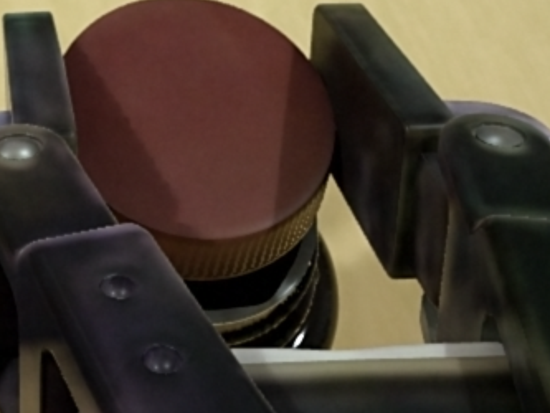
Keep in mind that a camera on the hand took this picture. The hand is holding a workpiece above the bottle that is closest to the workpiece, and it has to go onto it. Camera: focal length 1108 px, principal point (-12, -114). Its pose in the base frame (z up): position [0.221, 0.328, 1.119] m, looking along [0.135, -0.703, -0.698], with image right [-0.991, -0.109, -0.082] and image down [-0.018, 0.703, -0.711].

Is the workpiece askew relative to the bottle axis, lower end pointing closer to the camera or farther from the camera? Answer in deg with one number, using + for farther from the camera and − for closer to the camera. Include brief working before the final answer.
Lower end at (182, 145)
10 mm back along its center line: (191, 109)
If it were straight, that would be at (185, 106)
The difference has a component of 1.4 px closer to the camera
At about 5.9 px/mm, that's 1.4 / 5.9 = 0.2 mm
Its top leans asin(0.2 / 10) = 1° that way, so its lower end points farther from the camera
Answer: 1

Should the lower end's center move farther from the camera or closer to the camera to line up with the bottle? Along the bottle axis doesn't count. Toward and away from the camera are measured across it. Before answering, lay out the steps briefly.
Lower end at (182, 145), bottle at (196, 207)
Gap along the axis ≈ 6.8 mm
Pushed straight on, it lands at (181, 169)
Its miss has a component of 36.0 px farther from the camera
Scale that way ≈ 5.9 px/mm
Offset = 36.0 / 5.9 = 6.1 mm
Answer: closer

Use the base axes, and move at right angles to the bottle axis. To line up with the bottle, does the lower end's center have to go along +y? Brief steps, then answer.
Move right ≈ 2.7 mm, along [-1.00, 0.09, 0.00]
Move farther from the camera ≈ -6.1 mm, along [-0.09, -1.00, 0.00]
y: 2.7 × 0.09 + -6.1 × -1.0 = 6.3 mm
Answer: yes

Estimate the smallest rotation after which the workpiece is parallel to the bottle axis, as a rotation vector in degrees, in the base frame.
[2, 5, 0]

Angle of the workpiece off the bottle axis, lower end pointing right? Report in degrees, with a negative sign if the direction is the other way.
-5

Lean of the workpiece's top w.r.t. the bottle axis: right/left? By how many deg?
right, 5 deg

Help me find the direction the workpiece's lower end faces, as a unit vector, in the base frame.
[0.08, -0.03, -1.00]

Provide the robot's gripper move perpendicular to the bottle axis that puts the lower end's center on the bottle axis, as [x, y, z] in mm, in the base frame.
[-2.2, 6.3, 0.0]
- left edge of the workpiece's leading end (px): (44, 121)
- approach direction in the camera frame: [0.08, 0.71, 0.70]
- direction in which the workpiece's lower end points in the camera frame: [0.01, 0.69, 0.73]
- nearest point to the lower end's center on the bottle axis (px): (198, 184)
